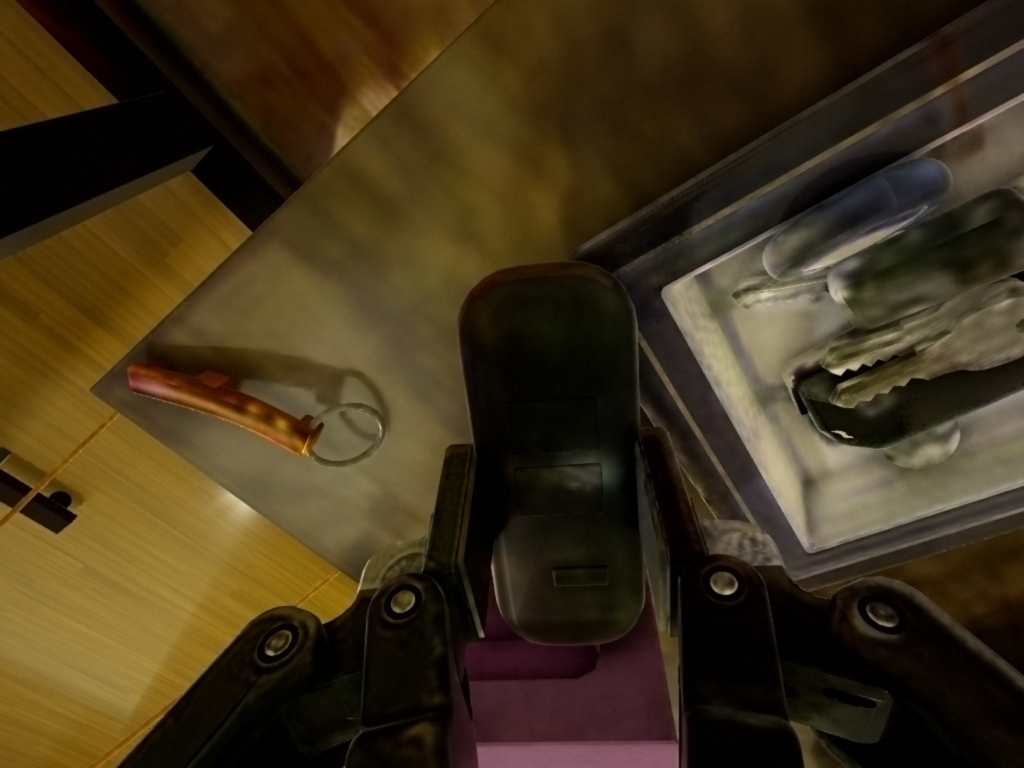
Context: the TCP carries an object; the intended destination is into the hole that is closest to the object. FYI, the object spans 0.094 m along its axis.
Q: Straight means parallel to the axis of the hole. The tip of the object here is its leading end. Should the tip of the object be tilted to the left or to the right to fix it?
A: The tip should be tilted to the right.
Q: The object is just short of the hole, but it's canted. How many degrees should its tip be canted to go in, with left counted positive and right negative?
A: -2°
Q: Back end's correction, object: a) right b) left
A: b
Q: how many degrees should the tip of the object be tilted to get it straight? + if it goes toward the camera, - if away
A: -13°
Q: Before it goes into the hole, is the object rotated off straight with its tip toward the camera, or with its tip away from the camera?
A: It's rotated with its tip toward the camera.
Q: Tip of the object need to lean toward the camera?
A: No
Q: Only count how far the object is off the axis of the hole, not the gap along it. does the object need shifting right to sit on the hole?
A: no
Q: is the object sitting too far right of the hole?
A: yes
